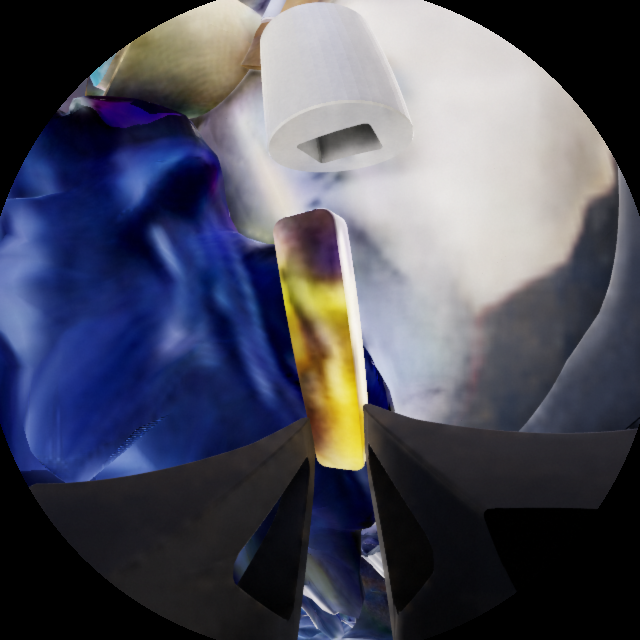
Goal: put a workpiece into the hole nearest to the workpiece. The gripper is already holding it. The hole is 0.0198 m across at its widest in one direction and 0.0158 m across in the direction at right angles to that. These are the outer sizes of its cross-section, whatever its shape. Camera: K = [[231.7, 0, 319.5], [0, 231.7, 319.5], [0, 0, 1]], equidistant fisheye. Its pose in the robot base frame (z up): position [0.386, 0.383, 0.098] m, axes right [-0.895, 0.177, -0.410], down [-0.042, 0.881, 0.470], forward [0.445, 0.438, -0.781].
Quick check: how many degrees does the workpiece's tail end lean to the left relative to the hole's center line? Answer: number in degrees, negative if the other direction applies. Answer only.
-1

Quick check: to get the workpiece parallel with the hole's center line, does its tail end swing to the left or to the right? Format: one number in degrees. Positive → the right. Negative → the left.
-1

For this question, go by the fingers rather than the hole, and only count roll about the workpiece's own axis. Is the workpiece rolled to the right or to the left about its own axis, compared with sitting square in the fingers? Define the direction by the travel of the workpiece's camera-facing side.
Left

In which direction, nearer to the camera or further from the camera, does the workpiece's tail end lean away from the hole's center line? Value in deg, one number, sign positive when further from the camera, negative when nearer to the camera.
-1

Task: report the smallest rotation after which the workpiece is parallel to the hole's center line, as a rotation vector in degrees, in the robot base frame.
[-1, 0, -1]

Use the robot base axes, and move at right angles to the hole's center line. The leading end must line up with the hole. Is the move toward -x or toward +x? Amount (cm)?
-x, 1.34 cm

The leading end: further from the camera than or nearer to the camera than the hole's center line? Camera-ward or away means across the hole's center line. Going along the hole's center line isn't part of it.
Further

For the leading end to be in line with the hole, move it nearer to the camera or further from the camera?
Nearer

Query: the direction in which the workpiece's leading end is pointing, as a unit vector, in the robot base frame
[0.08, -0.97, -0.23]

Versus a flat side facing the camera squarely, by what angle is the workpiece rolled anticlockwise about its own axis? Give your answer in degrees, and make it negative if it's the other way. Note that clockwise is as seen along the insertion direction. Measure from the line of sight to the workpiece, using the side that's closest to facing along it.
21

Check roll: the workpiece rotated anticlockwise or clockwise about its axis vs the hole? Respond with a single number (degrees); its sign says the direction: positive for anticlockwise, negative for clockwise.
-7

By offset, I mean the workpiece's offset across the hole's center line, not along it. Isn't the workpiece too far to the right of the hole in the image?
No

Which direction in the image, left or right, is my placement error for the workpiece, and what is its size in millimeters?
Left, 11.8 mm

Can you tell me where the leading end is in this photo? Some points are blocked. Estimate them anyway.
[309, 216]

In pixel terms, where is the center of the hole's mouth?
[341, 145]

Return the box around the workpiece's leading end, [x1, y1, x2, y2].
[272, 204, 342, 225]

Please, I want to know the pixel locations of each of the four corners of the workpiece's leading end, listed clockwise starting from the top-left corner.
[272, 219], [328, 204], [342, 214], [294, 225]

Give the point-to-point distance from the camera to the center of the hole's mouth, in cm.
6.8 cm

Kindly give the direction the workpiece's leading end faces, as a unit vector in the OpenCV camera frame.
[-0.15, -0.97, -0.21]

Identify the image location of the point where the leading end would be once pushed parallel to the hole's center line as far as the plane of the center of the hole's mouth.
[301, 161]

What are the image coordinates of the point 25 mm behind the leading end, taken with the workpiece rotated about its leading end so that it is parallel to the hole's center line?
[320, 301]

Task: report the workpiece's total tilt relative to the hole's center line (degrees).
2°
